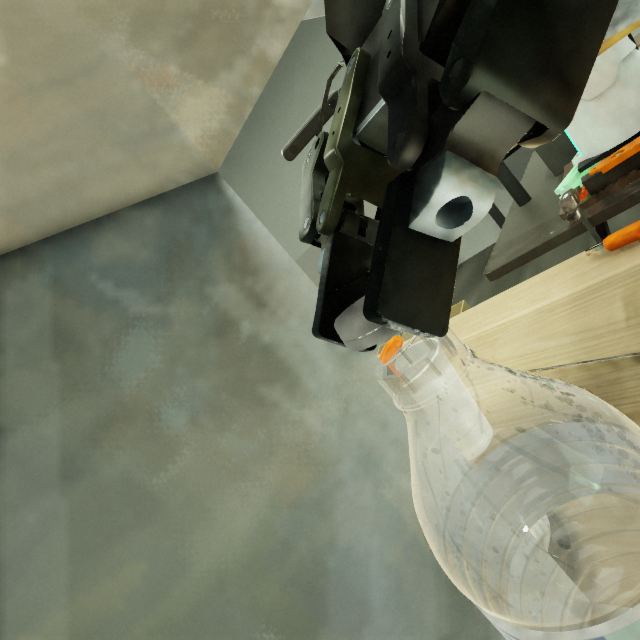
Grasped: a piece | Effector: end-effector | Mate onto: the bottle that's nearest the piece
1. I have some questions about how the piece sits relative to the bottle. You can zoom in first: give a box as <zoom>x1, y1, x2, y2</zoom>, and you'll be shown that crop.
<zoom>350, 250, 510, 410</zoom>
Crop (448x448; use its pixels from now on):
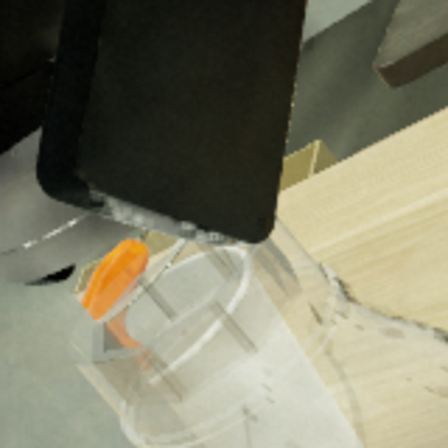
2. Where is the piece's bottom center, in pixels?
(102, 213)
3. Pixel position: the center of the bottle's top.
(171, 288)
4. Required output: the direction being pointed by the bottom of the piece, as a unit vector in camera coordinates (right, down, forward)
[0.55, 0.83, 0.12]
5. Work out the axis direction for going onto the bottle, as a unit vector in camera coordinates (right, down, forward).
[0.65, 0.75, 0.10]
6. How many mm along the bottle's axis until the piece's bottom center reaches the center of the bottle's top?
8 mm
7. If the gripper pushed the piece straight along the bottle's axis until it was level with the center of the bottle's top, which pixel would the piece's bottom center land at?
(151, 271)
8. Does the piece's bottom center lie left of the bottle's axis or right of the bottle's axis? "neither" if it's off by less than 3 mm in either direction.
neither
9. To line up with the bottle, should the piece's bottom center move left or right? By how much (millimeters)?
0 mm
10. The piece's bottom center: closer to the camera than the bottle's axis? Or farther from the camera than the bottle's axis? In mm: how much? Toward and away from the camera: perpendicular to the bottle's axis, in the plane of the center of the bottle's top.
Farther, 9 mm
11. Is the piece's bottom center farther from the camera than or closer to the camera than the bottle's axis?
Farther
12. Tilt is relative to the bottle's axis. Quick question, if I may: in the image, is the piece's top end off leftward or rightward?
It is off 7° rightward.
